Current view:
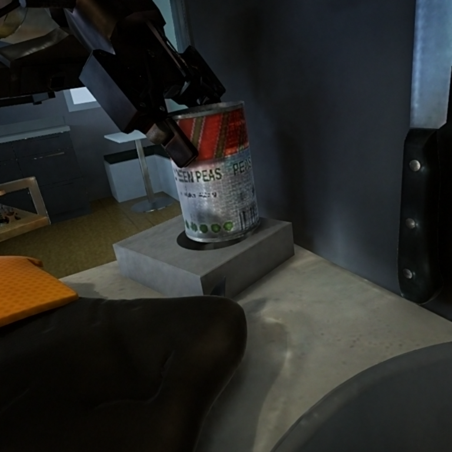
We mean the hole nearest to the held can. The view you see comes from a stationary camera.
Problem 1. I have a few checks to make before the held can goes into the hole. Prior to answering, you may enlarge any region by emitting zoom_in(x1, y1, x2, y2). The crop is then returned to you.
zoom_in(120, 40, 340, 260)
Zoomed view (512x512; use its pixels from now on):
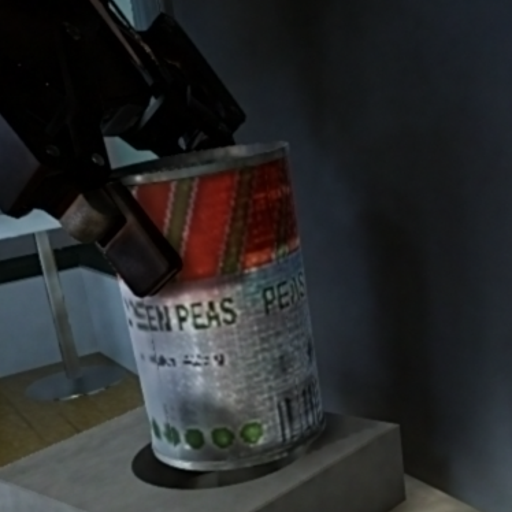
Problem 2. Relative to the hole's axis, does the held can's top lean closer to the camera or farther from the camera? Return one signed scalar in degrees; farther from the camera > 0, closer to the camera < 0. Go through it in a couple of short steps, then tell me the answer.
If it were straight, the held can would be seen about 69° from end-on
It's seen about 68° from end-on
Its top leans 69 - 68 = 1° closer to the camera, so its lower end points farther from the camera
So: -1
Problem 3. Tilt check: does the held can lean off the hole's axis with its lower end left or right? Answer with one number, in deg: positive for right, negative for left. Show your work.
Lower end at (239, 432)
50 mm back along its center line: (219, 319)
If it were straight, that would be at (220, 319)
The difference has a component of 1.3 px left
At about 2.46 px/mm, that's 1.3 / 2.46 = 0.5 mm
Its top leans asin(0.5 / 50) = 1° that way, so its lower end points right
So: 1
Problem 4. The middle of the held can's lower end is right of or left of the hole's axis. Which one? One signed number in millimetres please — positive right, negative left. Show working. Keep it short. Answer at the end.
Lower end at (239, 432), hole at (220, 449)
Gap along the axis ≈ 3.1 mm
Pushed straight in, it lands at (240, 438)
Its miss has a component of 21.0 px right
Scale that way ≈ 2.35 px/mm
Offset = 21.0 / 2.35 = 8.9 mm
So: 8.9
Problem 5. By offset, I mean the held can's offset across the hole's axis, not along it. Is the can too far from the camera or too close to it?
Too far from the camera, by 8.7 mm.
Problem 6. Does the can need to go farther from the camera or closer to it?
Closer to the camera, by 8.7 mm.
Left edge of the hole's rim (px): (131, 464)
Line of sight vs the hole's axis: 68°
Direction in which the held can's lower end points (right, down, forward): [0.16, 0.91, 0.38]
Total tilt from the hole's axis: 1°
